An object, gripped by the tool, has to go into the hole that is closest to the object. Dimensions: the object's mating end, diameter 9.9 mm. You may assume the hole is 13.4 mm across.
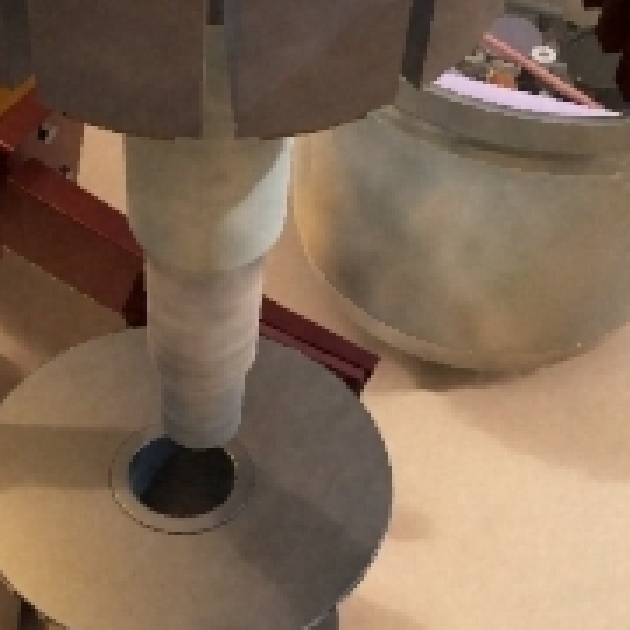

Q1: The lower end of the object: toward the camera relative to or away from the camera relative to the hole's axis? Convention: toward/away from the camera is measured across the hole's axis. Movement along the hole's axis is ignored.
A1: away
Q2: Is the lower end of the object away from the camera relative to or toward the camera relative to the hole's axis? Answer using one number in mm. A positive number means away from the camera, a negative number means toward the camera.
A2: 2.8
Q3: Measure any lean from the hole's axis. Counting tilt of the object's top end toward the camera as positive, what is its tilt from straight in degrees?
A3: 4°
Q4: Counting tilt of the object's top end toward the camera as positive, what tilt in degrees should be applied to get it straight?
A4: -4°
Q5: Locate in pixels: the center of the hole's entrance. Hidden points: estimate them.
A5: [182, 474]
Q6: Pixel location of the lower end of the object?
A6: [200, 419]
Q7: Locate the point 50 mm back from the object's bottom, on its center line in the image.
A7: [207, 178]
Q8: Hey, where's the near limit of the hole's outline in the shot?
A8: [180, 517]
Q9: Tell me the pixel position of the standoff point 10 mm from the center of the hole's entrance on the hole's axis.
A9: [182, 439]
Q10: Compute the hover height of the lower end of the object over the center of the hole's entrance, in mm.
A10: 10.8 mm
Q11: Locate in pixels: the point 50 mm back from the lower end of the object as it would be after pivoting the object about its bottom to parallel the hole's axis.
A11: [210, 153]
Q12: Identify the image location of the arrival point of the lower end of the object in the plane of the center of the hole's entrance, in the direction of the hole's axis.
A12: [199, 457]
